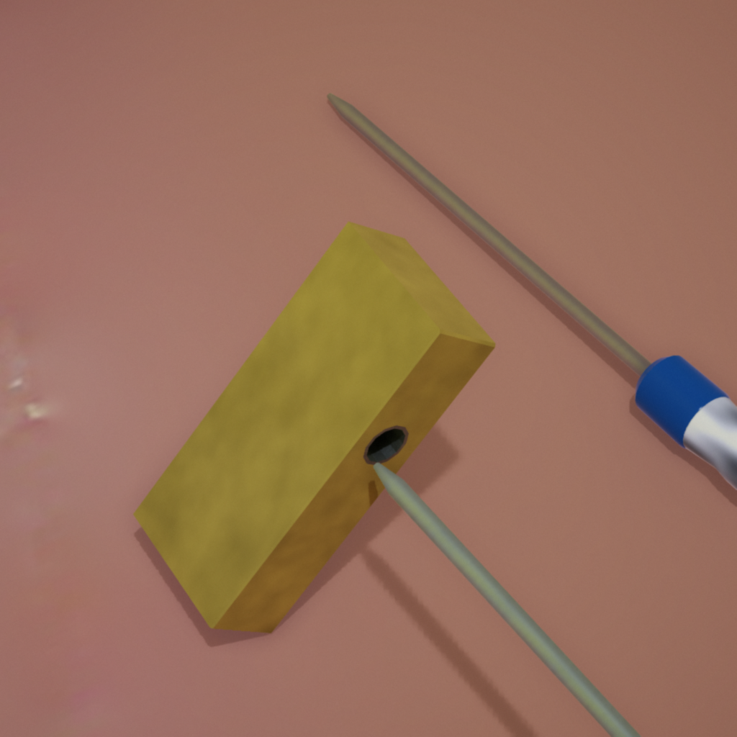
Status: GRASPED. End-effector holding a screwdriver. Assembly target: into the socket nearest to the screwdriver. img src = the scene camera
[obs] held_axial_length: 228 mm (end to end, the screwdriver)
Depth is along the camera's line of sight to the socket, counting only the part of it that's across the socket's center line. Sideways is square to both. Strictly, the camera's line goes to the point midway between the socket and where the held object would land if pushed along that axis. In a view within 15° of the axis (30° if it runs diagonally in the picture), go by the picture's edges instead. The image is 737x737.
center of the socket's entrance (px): x=386, y=445
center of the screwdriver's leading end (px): x=376, y=465
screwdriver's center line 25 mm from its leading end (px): x=449, y=544
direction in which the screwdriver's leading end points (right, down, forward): [-0.57, -0.60, 0.56]
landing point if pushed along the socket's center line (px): x=367, y=453
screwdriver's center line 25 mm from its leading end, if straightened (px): x=442, y=550

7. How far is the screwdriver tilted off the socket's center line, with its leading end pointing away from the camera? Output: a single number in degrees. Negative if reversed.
0

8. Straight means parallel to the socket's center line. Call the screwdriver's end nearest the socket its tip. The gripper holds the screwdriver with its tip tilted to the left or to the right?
The tip is tilted to the left.

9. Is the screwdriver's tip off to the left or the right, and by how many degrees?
The left, 4°

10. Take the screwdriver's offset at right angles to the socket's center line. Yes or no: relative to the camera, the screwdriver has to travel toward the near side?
No
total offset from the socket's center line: 4.5 mm
